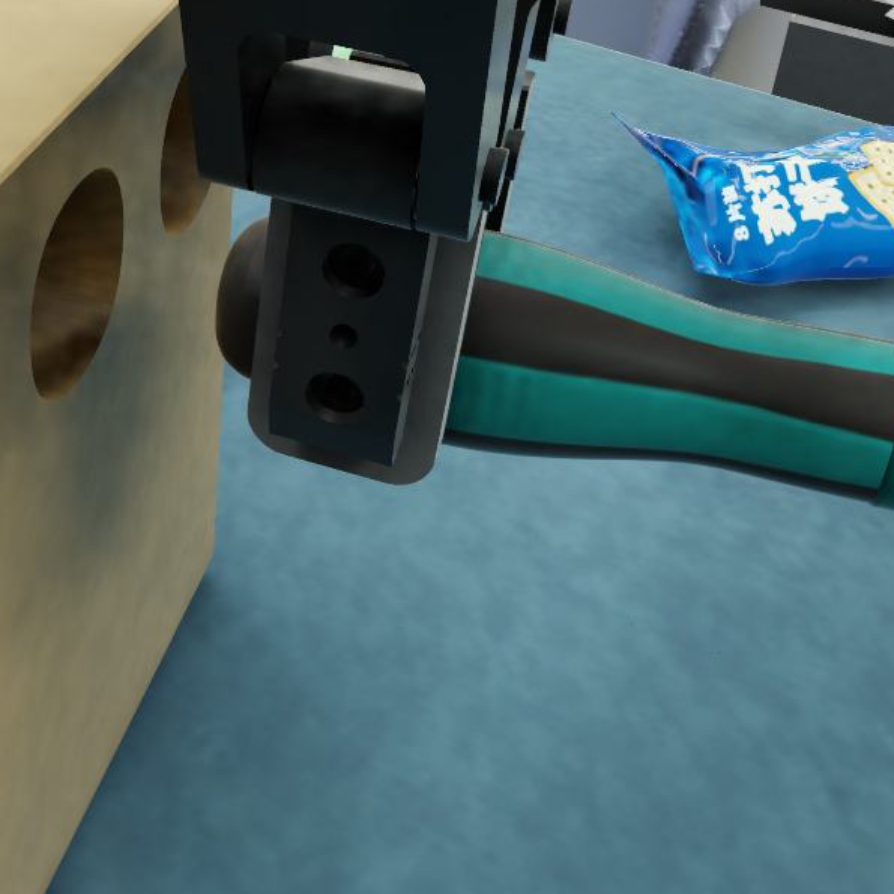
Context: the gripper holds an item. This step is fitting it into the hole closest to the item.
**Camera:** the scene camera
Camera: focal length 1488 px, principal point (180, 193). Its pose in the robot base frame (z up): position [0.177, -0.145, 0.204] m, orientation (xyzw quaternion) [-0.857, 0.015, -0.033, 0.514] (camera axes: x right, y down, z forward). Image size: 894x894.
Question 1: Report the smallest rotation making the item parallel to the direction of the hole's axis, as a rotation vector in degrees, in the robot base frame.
[0, 0, -2]
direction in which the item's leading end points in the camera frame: [-0.95, -0.18, 0.26]

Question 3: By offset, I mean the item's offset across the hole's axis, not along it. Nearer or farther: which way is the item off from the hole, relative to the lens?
Farther
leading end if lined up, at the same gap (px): (213, 314)

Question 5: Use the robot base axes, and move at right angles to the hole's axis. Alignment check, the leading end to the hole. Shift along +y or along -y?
-y
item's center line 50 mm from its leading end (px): (635, 371)
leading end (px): (227, 287)
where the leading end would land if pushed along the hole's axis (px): (97, 258)
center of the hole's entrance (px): (79, 284)

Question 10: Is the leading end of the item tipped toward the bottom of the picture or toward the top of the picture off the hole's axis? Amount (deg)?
down, 1 degree

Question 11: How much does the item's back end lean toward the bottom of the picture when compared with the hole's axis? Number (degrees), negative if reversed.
-1
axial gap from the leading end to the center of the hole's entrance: 17.9 mm

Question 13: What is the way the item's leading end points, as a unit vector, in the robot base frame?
[-0.93, 0.37, 0.00]

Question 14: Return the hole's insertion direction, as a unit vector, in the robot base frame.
[-0.92, 0.40, 0.00]

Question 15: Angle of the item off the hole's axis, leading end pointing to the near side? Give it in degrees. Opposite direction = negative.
2

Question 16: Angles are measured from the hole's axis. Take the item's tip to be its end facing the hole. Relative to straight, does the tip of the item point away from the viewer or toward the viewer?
toward
